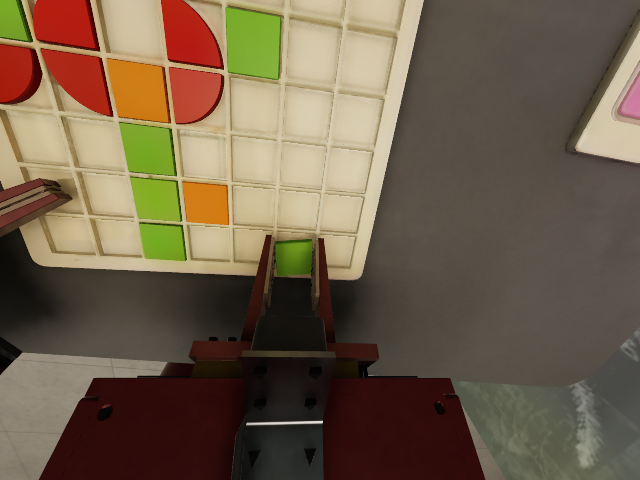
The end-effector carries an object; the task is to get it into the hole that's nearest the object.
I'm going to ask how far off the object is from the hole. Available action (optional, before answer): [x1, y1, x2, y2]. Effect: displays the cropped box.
[240, 210, 340, 310]
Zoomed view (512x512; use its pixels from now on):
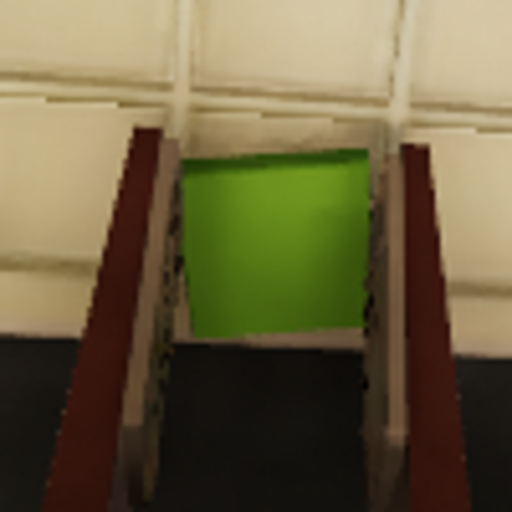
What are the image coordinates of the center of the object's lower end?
[279, 238]
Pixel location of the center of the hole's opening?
[281, 204]
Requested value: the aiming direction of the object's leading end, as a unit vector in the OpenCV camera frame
[-0.07, -0.43, 0.90]
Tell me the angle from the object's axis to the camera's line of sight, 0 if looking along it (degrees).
29
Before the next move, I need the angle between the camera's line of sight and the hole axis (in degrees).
27
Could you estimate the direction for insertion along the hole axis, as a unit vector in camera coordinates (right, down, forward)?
[-0.08, -0.41, 0.91]
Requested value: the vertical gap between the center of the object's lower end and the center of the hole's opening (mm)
1
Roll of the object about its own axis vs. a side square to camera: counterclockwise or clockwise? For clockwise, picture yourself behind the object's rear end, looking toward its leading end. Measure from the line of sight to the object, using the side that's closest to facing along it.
counterclockwise
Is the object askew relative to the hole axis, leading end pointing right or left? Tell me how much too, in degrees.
0°
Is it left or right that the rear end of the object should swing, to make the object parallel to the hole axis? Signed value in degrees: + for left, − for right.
0
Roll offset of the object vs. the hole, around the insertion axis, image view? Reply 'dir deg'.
ccw 9
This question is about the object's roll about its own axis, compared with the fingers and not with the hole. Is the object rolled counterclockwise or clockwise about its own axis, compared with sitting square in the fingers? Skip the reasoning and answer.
counterclockwise
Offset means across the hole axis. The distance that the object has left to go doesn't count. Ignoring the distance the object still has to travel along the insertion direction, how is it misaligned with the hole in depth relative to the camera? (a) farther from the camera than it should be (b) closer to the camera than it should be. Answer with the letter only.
a
